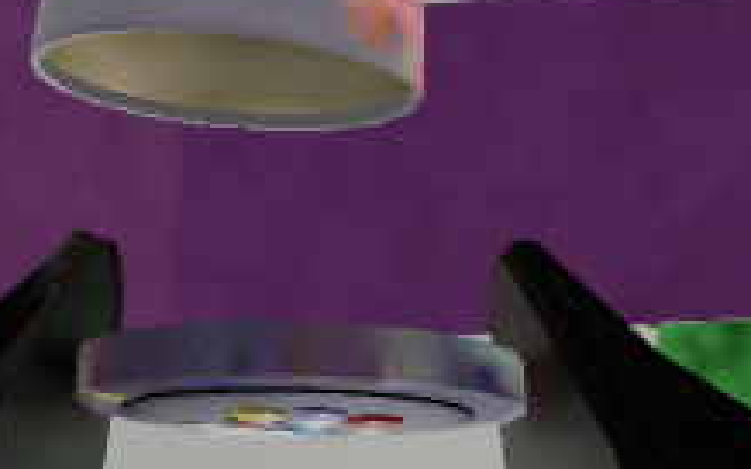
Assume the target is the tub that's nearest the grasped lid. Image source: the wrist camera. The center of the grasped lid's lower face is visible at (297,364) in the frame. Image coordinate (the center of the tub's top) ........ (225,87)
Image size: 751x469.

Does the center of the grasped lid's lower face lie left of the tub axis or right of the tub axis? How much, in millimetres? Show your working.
Leading end at (297,364), tub at (225,87)
Gap along the axis ≈ 29.9 mm
Pushed straight on, it lands at (319,95)
Its miss has a component of 94.0 px right
Scale that way ≈ 8.87 px/mm
Offset = 94.0 / 8.87 = 10.6 mm
=> right, 10.6 mm
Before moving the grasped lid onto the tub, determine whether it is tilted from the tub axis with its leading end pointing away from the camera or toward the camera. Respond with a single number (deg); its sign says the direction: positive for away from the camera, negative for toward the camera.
+8
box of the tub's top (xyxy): [101, 52, 348, 116]
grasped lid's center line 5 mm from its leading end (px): (296,411)
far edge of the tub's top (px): (227,114)
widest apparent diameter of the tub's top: 248 px
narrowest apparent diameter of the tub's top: 60 px
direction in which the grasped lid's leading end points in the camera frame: [0.03, -0.94, 0.33]
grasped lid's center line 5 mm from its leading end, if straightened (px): (293,411)
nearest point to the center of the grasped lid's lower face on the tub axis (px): (199,354)
